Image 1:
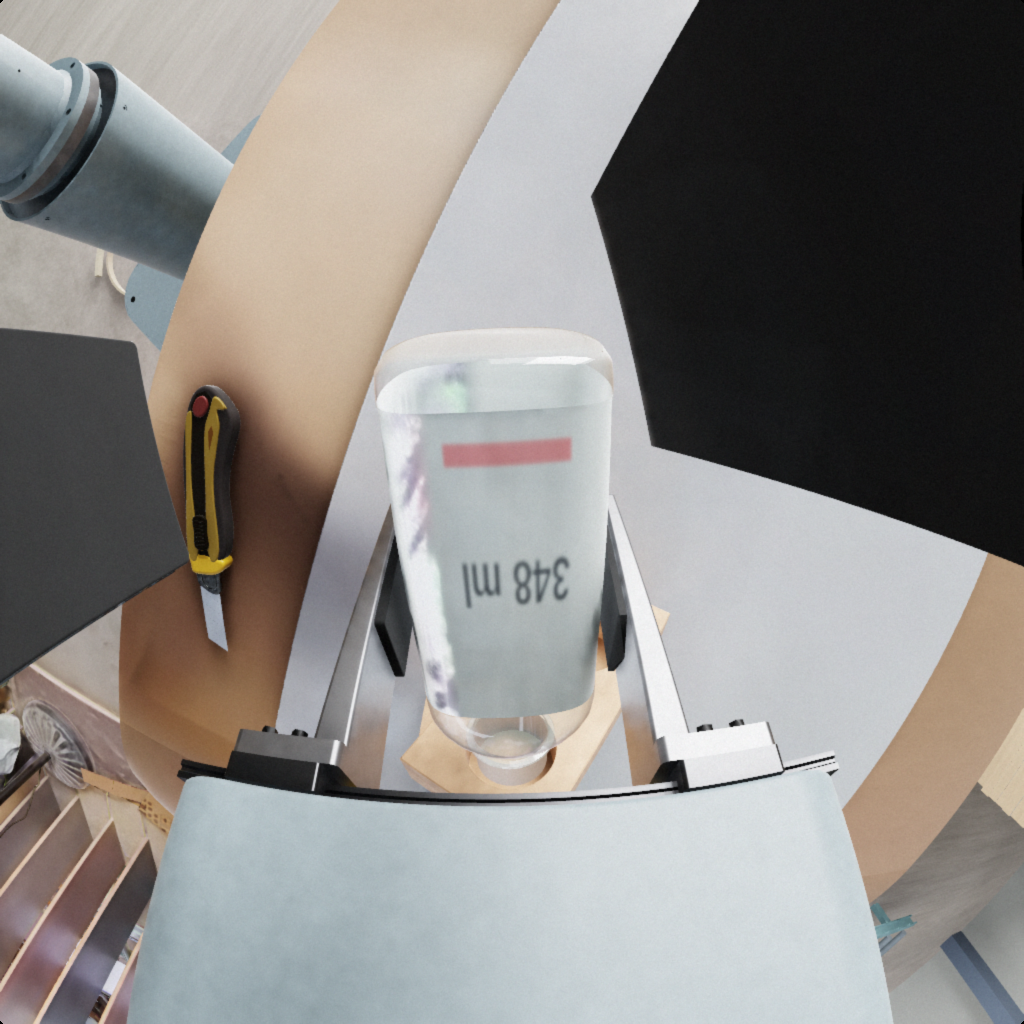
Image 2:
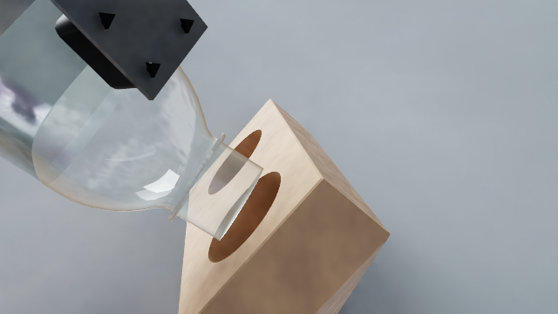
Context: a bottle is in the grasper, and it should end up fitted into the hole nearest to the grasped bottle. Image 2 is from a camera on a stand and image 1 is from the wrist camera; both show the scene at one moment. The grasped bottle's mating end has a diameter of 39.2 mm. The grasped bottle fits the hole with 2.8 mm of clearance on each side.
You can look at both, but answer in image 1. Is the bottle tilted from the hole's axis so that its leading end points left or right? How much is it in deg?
1° right
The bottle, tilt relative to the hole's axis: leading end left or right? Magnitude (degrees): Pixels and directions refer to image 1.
1° right
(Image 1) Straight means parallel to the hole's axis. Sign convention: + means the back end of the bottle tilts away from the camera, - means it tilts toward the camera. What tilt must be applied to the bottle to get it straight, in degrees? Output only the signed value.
-14
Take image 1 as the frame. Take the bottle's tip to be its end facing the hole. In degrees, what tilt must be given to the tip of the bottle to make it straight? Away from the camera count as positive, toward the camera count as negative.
+14°
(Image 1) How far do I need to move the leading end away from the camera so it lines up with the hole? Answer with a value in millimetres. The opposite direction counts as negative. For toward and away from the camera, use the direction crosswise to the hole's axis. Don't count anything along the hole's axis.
8
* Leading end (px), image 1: (511,757)
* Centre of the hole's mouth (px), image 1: (510,746)
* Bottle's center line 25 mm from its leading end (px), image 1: (509,725)
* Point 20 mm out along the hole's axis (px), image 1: (510,731)
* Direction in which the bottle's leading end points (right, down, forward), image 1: [0.03, 0.88, 0.47]
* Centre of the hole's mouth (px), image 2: (243,215)
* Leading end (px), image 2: (241,204)
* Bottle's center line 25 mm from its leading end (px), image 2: (186,170)
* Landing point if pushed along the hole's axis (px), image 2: (252,212)
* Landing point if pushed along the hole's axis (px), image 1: (512,760)
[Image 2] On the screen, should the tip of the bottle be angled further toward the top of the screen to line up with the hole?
No
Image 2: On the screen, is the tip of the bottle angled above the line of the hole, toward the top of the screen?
Yes
